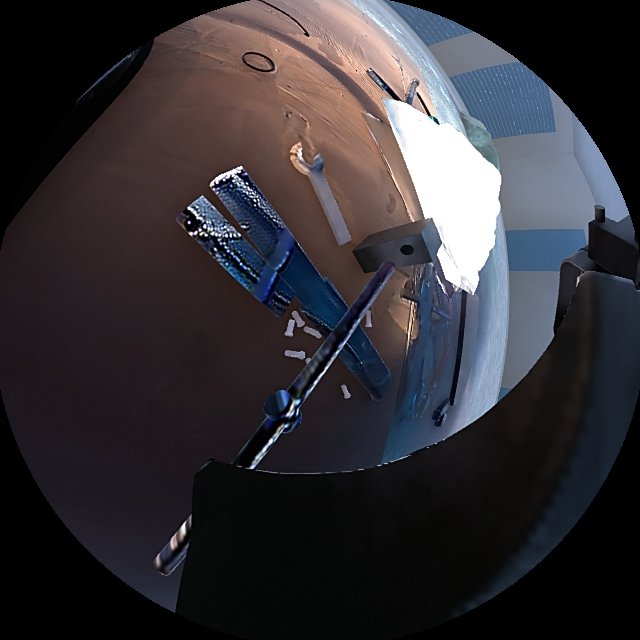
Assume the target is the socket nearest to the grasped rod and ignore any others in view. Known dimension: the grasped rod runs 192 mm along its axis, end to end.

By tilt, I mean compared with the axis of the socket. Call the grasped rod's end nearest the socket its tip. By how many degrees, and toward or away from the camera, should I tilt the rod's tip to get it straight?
3 degrees, toward the camera.

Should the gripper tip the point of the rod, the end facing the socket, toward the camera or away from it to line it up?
Toward the camera

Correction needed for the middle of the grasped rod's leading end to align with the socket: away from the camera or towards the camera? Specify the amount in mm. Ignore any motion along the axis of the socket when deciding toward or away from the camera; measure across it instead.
Towards, 3.2 mm

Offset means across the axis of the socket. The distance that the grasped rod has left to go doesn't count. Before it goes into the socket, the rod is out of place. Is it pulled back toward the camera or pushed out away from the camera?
Pushed out

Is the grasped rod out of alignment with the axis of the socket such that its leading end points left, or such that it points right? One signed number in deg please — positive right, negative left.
-2

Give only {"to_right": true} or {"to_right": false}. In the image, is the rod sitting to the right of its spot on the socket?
{"to_right": false}

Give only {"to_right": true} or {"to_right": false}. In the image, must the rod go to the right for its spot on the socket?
{"to_right": true}

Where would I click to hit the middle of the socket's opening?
(407, 249)

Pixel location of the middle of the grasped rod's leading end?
(388, 265)

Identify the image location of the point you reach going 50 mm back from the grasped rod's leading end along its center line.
(350, 322)

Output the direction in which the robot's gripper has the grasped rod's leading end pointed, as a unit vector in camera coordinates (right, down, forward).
[0.54, -0.67, 0.51]

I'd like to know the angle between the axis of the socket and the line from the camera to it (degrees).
35°

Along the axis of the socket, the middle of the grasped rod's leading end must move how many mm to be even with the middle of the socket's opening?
20.6 mm

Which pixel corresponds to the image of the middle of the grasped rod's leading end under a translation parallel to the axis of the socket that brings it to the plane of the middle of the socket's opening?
(400, 249)
